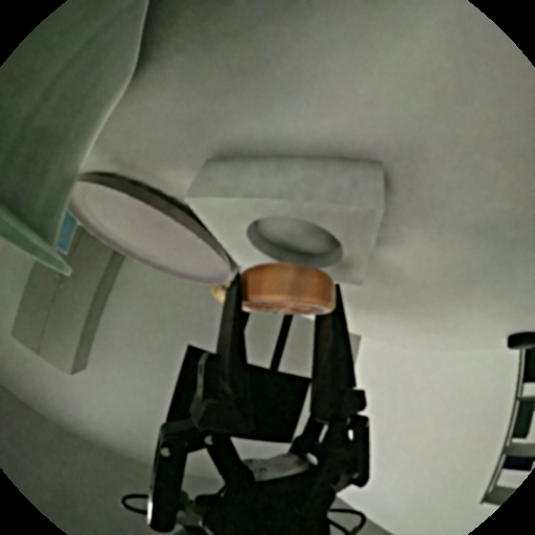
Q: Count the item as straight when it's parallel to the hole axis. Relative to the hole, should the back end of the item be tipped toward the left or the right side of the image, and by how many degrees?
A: Toward the left side, 11 degrees
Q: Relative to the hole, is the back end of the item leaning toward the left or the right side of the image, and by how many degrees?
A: Toward the right side, 11 degrees
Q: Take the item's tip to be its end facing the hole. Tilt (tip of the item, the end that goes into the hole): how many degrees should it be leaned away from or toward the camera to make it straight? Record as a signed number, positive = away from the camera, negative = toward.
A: 4°
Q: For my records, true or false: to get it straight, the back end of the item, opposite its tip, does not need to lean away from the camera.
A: True
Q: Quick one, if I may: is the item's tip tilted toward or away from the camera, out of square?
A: Toward
